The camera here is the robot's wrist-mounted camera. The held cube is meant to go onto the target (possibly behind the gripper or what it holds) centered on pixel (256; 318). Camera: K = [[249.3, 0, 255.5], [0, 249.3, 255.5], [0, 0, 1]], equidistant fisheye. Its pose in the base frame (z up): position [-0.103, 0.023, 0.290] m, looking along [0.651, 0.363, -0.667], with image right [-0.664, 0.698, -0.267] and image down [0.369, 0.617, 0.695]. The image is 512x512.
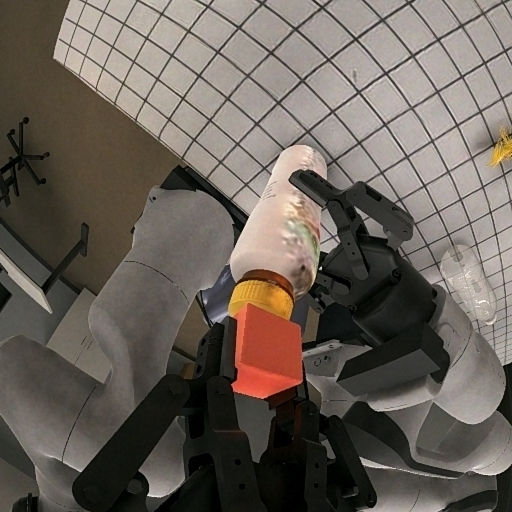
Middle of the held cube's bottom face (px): (258, 328)
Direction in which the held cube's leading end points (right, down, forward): [0.07, -0.64, 0.77]
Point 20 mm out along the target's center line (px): (247, 347)
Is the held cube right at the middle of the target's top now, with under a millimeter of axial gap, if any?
No
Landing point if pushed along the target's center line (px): (261, 316)
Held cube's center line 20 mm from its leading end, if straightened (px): (248, 359)
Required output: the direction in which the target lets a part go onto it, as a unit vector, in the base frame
[0.00, 0.00, -1.00]
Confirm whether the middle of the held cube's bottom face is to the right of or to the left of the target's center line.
Right
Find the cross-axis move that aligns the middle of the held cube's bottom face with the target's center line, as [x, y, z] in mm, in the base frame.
[5.6, 1.1, 0.0]
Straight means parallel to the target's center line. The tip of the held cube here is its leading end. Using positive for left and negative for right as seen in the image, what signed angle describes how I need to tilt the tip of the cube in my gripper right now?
-10.4°
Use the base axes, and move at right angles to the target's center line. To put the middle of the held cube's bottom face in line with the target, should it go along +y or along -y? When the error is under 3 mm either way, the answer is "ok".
ok
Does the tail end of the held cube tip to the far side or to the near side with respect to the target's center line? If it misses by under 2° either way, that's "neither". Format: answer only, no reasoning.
Near side
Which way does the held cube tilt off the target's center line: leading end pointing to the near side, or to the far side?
Far side
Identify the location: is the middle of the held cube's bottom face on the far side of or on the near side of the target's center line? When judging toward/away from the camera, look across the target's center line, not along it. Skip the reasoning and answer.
Near side
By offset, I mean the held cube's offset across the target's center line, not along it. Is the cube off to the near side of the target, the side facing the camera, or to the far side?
near
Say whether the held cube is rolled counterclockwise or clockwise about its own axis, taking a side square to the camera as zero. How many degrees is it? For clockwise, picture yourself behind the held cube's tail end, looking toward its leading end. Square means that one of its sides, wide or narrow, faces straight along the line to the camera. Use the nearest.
30.7° clockwise
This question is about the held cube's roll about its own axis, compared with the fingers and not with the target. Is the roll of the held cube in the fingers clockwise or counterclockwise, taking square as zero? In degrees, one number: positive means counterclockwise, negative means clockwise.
+1.3
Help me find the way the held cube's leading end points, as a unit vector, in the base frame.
[0.22, -0.07, -0.97]
